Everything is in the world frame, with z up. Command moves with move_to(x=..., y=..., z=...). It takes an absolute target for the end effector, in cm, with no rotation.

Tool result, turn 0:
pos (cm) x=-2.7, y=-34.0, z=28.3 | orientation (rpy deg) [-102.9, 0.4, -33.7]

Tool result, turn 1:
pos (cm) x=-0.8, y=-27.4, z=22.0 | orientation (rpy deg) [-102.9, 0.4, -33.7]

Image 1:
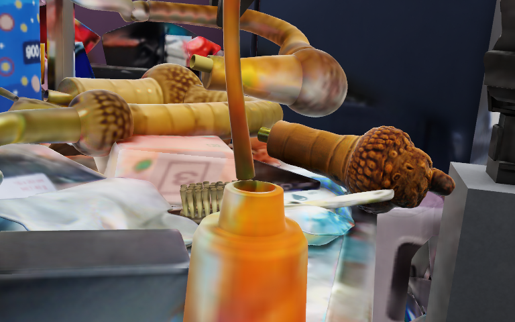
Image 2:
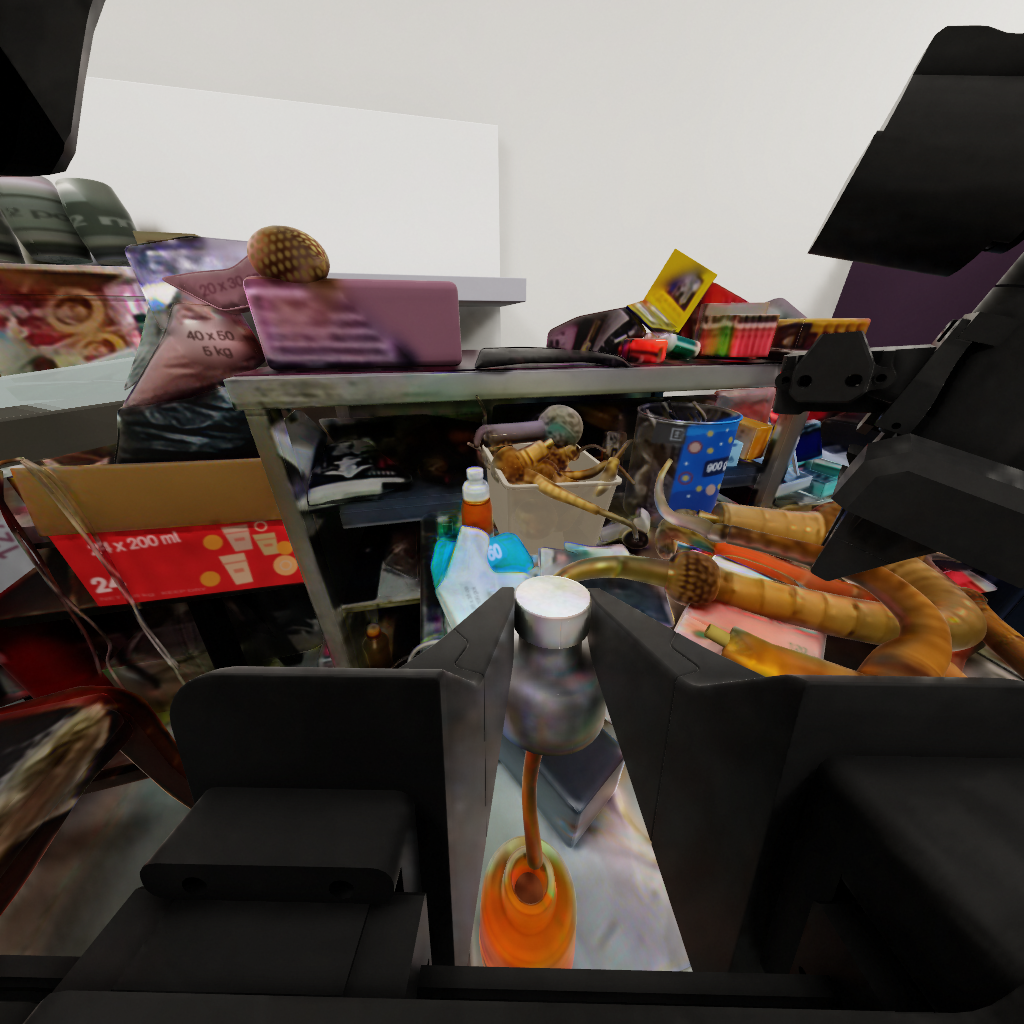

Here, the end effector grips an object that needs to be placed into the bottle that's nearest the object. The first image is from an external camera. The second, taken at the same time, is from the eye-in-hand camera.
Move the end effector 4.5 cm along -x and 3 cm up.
move_to(x=-5.3, y=-27.4, z=25.0)
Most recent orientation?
[-102.9, 0.4, -33.7]
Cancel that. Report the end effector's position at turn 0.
x=-2.7, y=-34.0, z=28.3
